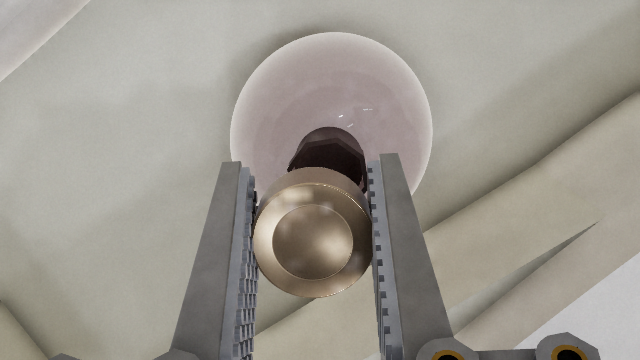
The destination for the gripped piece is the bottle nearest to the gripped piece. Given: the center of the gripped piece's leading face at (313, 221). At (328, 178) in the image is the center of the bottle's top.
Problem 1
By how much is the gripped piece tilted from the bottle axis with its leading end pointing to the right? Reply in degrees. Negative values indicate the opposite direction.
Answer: -1
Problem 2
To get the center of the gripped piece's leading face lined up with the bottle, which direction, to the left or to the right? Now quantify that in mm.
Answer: right, 3.2 mm
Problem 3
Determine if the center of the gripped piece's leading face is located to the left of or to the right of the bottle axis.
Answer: left
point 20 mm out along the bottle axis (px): (326, 195)
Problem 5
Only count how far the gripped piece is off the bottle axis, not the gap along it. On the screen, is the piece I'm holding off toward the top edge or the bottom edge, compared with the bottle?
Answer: bottom
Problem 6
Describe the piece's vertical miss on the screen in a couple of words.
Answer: Too far down
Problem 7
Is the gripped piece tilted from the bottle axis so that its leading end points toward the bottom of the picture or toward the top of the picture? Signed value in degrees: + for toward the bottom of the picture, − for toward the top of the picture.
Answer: -4
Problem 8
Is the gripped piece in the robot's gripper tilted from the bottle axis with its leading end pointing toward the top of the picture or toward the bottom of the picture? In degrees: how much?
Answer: up, 4°
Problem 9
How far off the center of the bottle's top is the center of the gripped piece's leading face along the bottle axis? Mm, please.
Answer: Can't tell exactly when looking along the axis: roughly 6 to 26 mm. A side view would help.
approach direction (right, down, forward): [0.03, -0.22, 0.98]
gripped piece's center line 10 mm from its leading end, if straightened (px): (312, 233)
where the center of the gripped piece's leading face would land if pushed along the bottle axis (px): (316, 199)
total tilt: 4°
